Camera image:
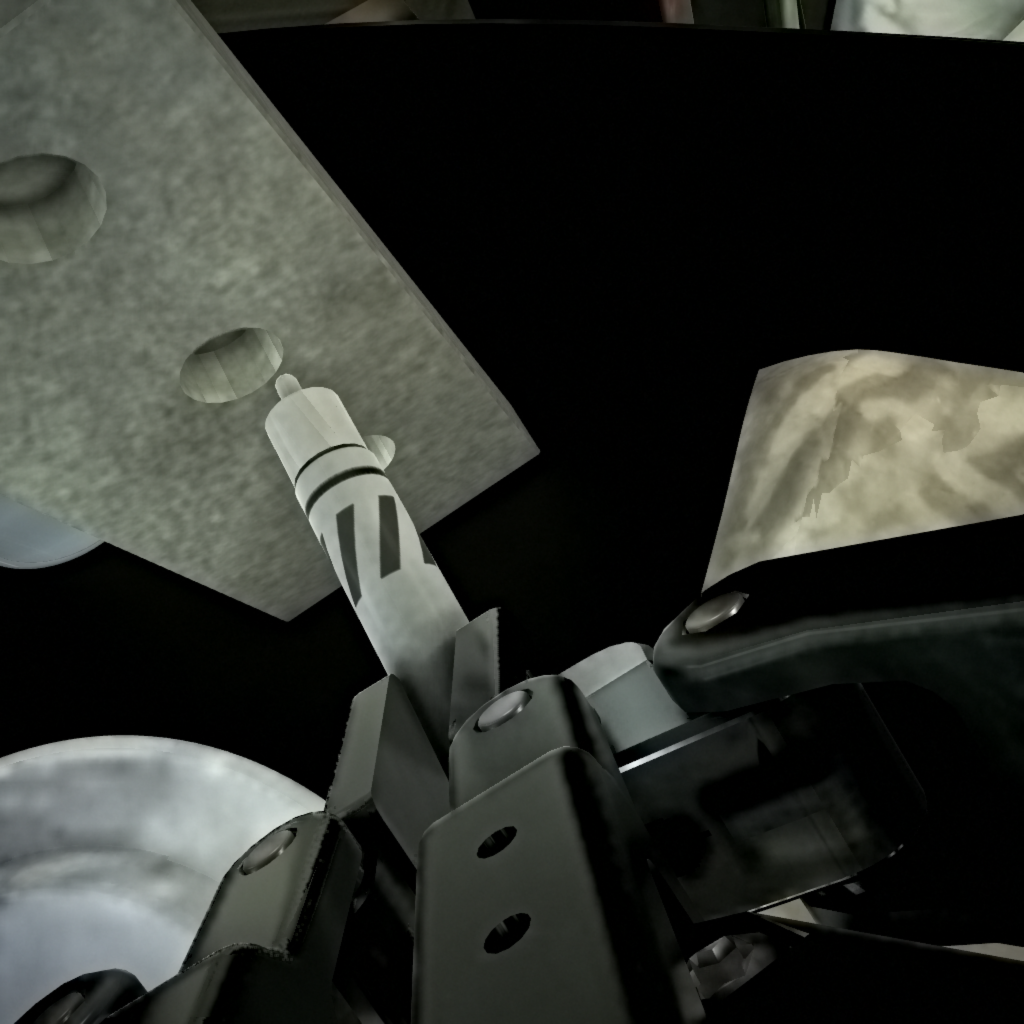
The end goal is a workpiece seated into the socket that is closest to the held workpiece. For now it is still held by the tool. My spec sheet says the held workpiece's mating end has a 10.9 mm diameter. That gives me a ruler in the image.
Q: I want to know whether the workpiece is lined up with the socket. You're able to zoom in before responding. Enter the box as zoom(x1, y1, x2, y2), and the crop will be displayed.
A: zoom(20, 190, 470, 640)
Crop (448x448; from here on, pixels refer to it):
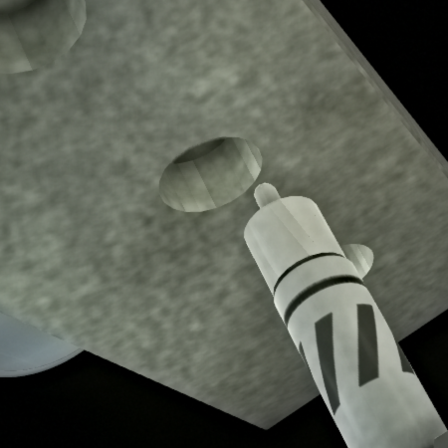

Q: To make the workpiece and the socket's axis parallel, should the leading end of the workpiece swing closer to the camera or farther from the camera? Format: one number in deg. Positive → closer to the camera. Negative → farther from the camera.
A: 2

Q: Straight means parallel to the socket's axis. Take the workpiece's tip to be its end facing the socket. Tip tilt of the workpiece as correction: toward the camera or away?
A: As correction, the tip should be tilted 2° toward the camera.

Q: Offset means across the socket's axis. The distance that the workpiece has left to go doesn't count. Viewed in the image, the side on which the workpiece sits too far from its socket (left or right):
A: Right

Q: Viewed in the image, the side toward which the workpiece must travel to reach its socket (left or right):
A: Left

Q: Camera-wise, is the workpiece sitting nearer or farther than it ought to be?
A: nearer

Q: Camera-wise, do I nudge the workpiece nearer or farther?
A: farther

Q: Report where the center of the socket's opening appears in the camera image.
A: (211, 175)

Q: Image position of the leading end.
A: (261, 186)

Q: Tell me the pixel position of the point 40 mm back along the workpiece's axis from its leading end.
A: (383, 412)

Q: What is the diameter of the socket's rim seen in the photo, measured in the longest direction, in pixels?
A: 108 px

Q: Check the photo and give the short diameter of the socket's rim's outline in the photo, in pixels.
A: 66 px

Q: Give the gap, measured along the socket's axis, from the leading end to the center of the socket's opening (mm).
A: 9.2 mm

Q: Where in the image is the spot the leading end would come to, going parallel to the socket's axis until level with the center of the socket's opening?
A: (236, 140)

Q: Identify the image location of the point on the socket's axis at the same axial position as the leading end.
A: (234, 221)
